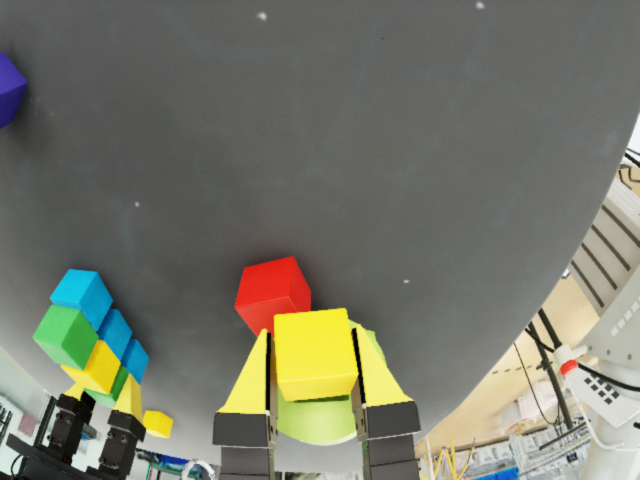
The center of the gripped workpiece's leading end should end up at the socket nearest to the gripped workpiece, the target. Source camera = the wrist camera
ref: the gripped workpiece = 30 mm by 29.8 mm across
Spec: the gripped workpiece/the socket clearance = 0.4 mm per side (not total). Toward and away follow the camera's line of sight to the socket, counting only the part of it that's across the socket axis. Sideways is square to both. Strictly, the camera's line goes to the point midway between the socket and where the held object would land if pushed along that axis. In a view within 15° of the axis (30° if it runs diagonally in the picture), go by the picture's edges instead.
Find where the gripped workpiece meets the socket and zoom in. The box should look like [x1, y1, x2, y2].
[260, 300, 380, 420]
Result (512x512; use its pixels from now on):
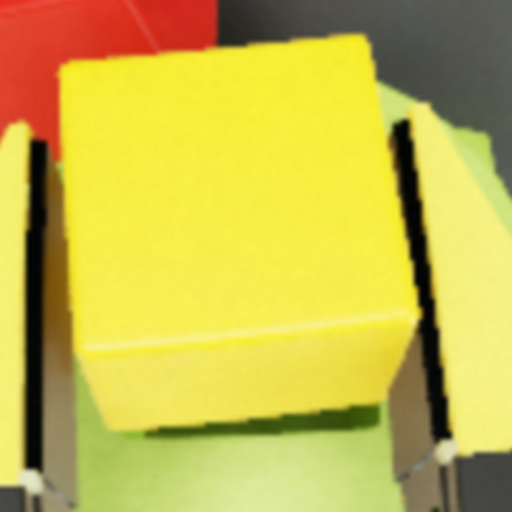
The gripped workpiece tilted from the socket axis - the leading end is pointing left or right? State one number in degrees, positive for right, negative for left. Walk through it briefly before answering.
Leading end at [232, 292]
30 mm back along its center line: [230, 186]
If it were straight, that would be at [193, 196]
The difference has a component of 38.0 px right
At about 11.1 px/mm, that's 38.0 / 11.1 = 3.4 mm
Its tail end leans asin(3.4 / 30) = 7° that way, so its leading end points left
Answer: -7
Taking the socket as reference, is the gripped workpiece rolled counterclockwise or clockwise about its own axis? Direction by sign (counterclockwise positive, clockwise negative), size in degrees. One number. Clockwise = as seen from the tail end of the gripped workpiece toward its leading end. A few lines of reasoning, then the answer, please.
Across its leading end, its midline runs from [95, 304] to [367, 276]
Matched to the socket, that would run from [95, 292] to [368, 288]
So it's rolled about 6° counterclockwise
Answer: 6
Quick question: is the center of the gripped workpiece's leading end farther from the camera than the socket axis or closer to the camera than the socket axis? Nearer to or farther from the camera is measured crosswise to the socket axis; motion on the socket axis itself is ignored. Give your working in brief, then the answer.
Leading end at [232, 292], socket at [246, 315]
Gap along the axis ≈ 17.2 mm
Pushed straight in, it lands at [248, 332]
Its miss has a component of 16.3 px closer to the camera
Scale that way ≈ 7.69 px/mm
Offset = 16.3 / 7.69 = 2.1 mm
Answer: Closer
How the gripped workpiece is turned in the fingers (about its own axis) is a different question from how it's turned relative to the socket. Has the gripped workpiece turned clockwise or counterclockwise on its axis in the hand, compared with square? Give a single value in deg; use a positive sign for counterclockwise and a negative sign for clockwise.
6
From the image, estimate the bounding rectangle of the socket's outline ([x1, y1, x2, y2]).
[119, 193, 380, 439]
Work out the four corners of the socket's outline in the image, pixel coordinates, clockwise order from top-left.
[123, 207], [365, 193], [380, 428], [119, 439]
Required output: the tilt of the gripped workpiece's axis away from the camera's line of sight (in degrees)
19
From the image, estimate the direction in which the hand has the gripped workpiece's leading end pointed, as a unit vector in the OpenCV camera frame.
[-0.01, 0.68, 0.74]
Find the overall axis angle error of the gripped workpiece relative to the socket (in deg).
7
